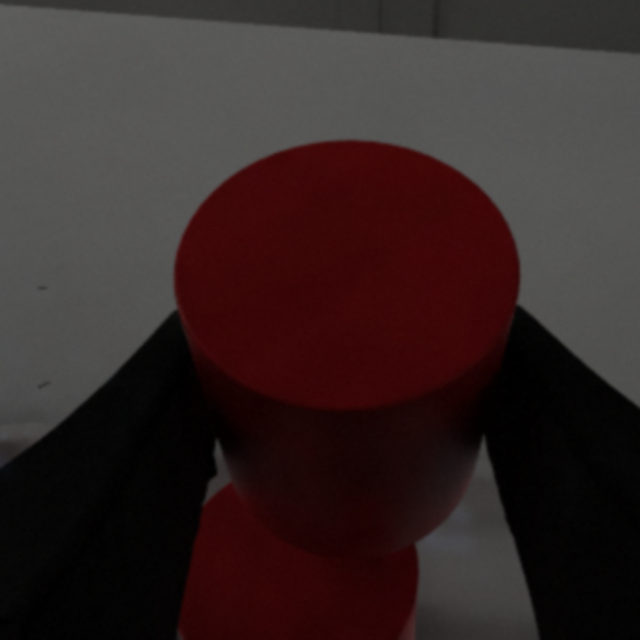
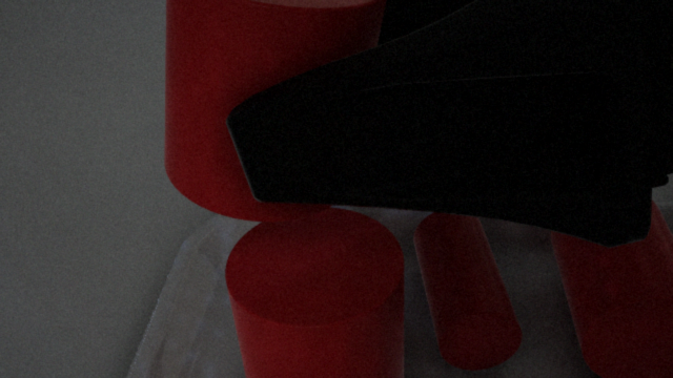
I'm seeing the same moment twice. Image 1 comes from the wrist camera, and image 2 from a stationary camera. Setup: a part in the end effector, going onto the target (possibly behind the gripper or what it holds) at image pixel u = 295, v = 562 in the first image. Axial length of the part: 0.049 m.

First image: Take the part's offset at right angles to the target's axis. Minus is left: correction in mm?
-11.4 mm

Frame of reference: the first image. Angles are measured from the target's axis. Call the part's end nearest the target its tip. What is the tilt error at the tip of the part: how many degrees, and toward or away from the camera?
12° away from the camera

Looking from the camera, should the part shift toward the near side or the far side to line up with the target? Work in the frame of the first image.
Near side

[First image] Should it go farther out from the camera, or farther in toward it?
Farther in toward the camera, 10.9 mm.
